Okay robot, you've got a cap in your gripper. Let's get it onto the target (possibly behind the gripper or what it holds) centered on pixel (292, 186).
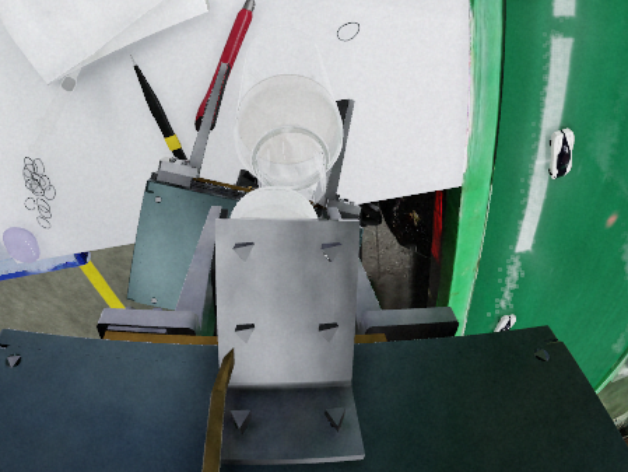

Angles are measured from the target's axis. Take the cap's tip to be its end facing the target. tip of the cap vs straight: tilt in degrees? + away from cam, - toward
+13°

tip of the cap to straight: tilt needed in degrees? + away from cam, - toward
-13°

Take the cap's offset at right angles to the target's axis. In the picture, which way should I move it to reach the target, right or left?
right

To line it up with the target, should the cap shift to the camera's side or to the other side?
the camera's side

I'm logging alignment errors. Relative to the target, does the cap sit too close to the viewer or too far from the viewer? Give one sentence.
It sits too far from the viewer.
